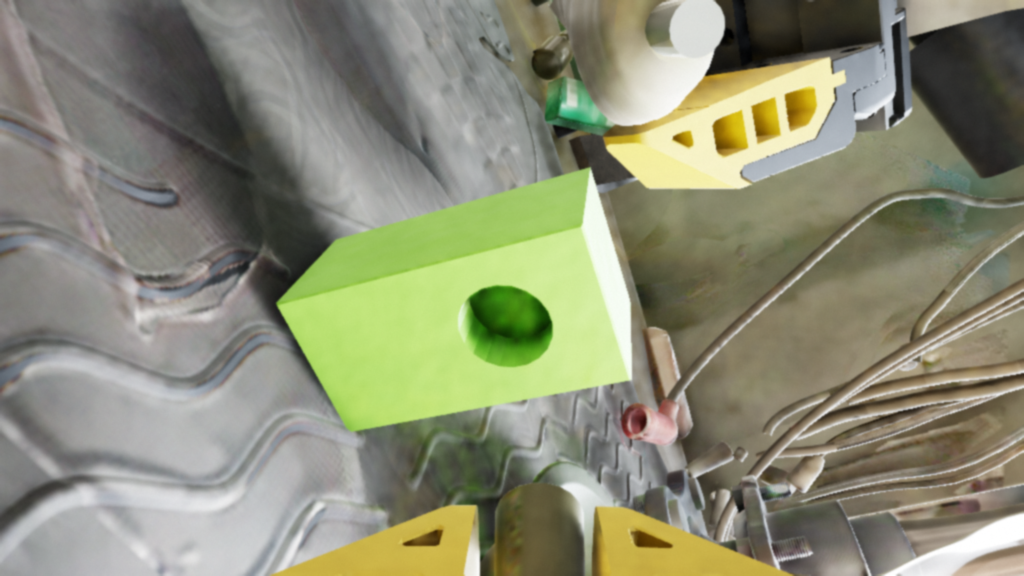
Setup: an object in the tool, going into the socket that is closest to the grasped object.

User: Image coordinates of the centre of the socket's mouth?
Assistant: (505, 327)
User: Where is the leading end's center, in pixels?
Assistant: (539, 514)
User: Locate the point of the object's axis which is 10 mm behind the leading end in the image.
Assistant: (539, 567)
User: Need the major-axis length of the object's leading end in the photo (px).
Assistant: 87 px
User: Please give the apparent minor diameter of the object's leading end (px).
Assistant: 64 px
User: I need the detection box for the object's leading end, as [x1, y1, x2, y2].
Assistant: [495, 481, 582, 545]
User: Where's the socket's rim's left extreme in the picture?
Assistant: (458, 317)
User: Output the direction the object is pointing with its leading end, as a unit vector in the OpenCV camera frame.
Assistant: [0.03, -0.44, 0.89]
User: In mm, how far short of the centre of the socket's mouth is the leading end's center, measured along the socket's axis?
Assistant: 34.5 mm
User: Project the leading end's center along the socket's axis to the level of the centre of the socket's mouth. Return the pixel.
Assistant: (557, 382)
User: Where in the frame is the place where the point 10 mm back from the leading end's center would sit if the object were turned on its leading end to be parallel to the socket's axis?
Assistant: (531, 568)
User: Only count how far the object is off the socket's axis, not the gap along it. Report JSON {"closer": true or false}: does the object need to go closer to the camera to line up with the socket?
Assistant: {"closer": true}
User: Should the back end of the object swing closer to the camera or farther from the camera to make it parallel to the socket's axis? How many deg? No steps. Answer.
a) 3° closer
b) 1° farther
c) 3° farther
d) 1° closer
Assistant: c
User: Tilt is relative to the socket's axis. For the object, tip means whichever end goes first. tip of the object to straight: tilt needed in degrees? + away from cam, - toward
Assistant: -3°
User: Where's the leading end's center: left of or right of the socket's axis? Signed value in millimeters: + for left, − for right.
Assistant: -12.7
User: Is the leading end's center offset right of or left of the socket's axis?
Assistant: right
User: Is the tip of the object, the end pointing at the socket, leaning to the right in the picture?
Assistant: No
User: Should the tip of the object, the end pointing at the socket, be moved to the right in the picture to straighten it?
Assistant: Yes
